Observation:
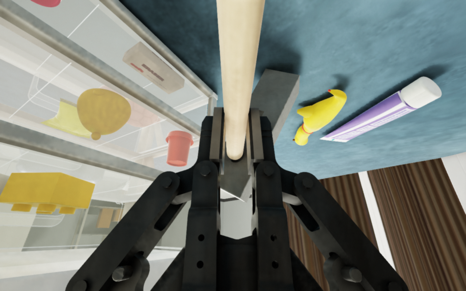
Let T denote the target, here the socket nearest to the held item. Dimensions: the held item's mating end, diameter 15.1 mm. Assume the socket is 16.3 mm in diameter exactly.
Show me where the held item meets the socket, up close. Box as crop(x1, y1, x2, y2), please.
crop(180, 100, 280, 200)
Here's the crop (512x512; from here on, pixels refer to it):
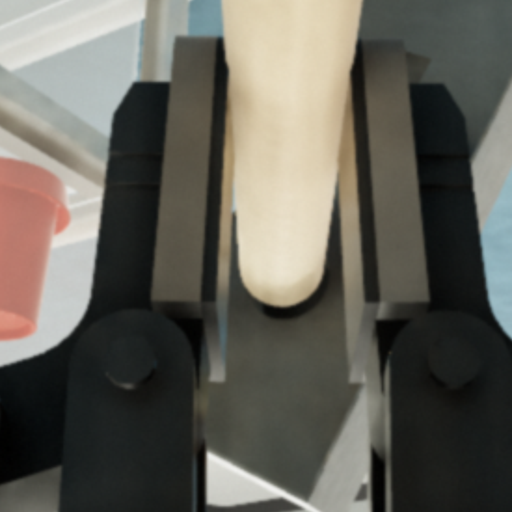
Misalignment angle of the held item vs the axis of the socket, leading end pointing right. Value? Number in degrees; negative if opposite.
-15
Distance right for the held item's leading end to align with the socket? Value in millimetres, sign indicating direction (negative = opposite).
0
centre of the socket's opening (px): (286, 277)
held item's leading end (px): (281, 270)
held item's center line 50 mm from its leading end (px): (286, 138)
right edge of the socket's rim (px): (329, 273)
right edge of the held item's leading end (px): (321, 270)
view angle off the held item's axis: 21°
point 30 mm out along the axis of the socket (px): (239, 210)
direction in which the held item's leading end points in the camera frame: [0.00, 0.40, 0.92]
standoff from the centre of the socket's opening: 4 mm
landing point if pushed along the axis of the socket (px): (286, 278)
